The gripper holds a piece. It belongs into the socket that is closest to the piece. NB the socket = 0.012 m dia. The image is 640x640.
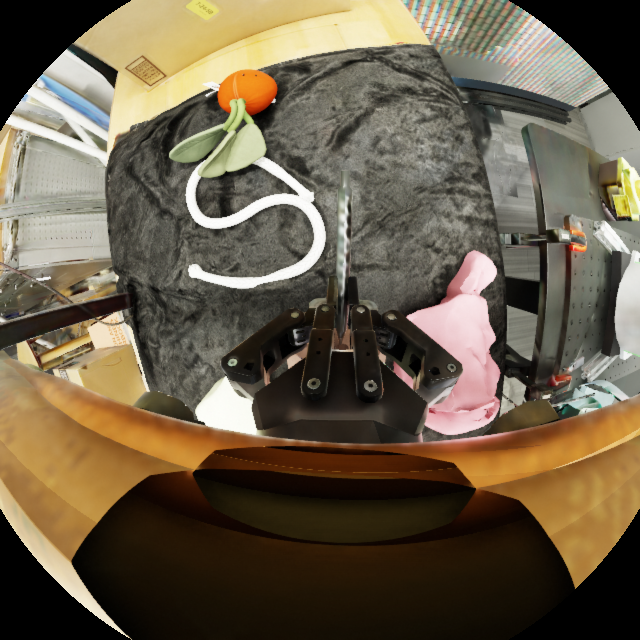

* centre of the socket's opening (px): [342, 348]
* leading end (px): [340, 344]
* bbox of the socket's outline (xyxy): [335, 343, 348, 352]
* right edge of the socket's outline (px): [348, 348]
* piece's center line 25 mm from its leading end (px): [341, 321]
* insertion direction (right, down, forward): [0.04, 0.81, 0.58]
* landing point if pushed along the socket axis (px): [340, 346]
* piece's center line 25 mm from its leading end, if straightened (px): [340, 321]

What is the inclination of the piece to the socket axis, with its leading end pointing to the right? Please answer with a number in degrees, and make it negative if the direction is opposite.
-1

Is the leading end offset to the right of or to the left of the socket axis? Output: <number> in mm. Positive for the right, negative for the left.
-1.6

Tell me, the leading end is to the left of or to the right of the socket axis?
left
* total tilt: 1 deg
